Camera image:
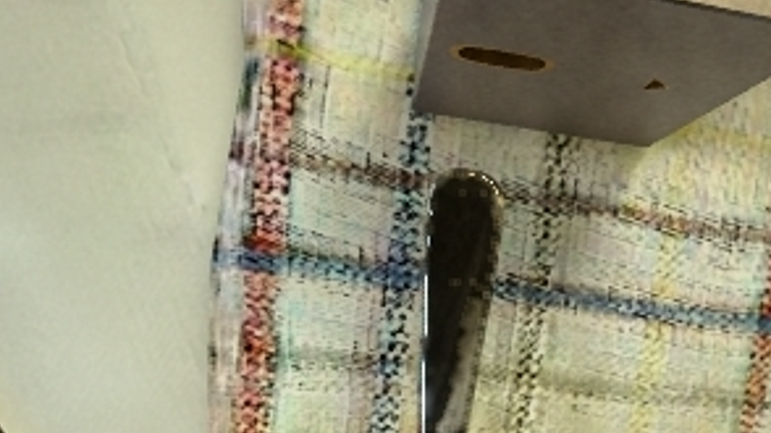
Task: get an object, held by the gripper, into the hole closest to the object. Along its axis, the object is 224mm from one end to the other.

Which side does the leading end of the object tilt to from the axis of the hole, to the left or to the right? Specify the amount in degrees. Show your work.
Leading end at (469, 169)
50 mm back along its center line: (448, 378)
If it were straight, that would be at (448, 378)
The difference has a component of 0.5 px to the left
At about 4.01 px/mm, that's 0.5 / 4.01 = 0.1 mm
Its tail end leans asin(0.1 / 50) = 0° that way
=> 0°
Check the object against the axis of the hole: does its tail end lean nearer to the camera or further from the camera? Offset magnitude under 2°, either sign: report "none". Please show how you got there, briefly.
If it were straight, the object would be seen about 74° from end-on
It's seen about 73° from end-on
Its tail end leans 74 - 73 = 1° nearer to the camera, so its leading end points further from the camera
=> none
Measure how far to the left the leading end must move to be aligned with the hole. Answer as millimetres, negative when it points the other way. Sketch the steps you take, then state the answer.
Leading end at (469, 169), hole at (502, 59)
Gap along the axis ≈ 25.1 mm
Pushed straight in, it lands at (480, 54)
Its miss has a component of 21.9 px to the left
Scale that way ≈ 4.35 px/mm
Offset = 21.9 / 4.35 = 5.0 mm
=> -5.0
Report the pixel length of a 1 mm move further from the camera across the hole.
2.2
